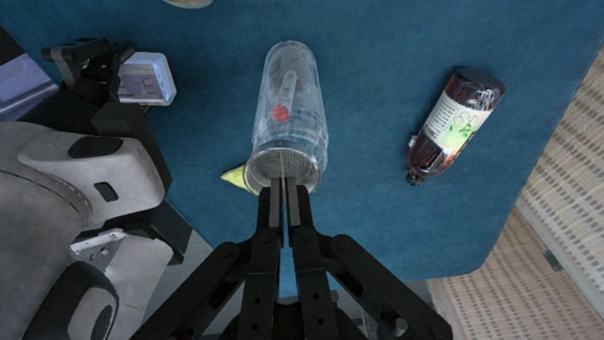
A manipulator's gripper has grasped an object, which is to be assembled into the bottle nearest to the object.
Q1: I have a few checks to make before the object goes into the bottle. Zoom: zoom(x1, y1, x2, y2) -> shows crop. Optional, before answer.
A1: zoom(190, 40, 370, 220)
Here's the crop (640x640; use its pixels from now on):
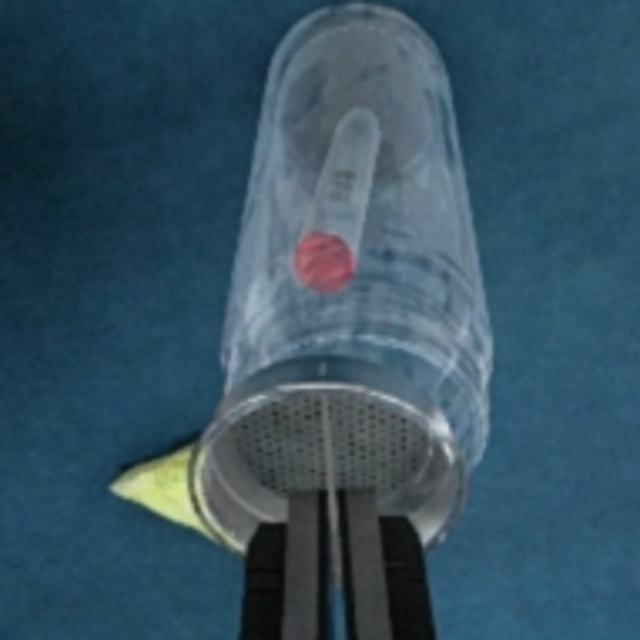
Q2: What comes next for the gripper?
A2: Move the object 5 mm right and 20 mm farther from the camera. Then guide it straight in.
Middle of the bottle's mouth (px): (357, 438)
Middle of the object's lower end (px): (331, 443)
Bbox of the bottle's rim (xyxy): [238, 344, 475, 518]
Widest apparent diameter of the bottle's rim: 237 px
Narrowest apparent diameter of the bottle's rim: 173 px
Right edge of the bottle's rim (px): (475, 441)
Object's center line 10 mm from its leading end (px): (329, 479)
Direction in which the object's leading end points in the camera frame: [-0.02, -0.69, 0.72]
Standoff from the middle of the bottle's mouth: 23 mm
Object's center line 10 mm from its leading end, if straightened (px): (329, 480)
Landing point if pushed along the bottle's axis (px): (333, 369)
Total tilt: 1°
